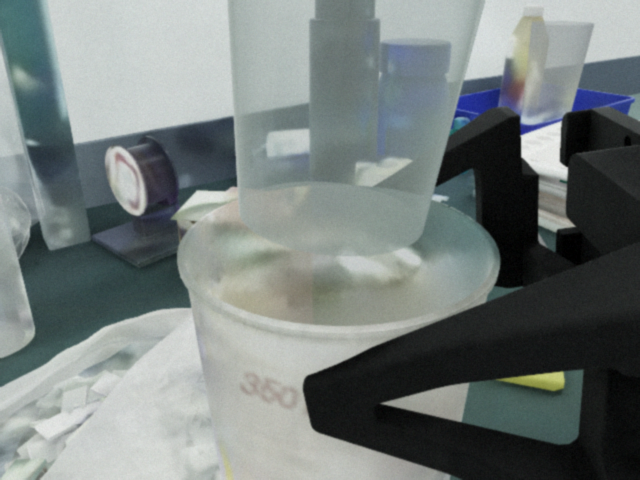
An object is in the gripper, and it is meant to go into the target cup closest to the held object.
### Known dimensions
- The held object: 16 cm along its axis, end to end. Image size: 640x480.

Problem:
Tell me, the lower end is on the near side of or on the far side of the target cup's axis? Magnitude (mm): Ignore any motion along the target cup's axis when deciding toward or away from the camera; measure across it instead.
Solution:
far side, 4.3 mm
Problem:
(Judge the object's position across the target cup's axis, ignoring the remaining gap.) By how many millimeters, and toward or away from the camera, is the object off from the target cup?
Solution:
4.3 mm away from the camera.
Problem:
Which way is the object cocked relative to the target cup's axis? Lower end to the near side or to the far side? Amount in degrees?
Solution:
near side, 1°
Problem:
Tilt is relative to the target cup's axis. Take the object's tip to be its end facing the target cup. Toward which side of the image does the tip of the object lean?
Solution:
Left
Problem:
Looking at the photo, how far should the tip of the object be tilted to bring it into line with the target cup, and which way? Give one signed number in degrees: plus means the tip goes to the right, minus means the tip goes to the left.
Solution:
5°
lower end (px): x=331, y=213
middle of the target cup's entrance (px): x=337, y=238
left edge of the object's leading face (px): x=239, y=204
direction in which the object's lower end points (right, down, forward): [-0.09, 0.90, 0.44]
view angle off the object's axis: 67°
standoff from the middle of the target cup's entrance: 5.8 mm
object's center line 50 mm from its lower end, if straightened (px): x=332, y=22
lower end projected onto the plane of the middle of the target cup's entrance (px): x=331, y=231
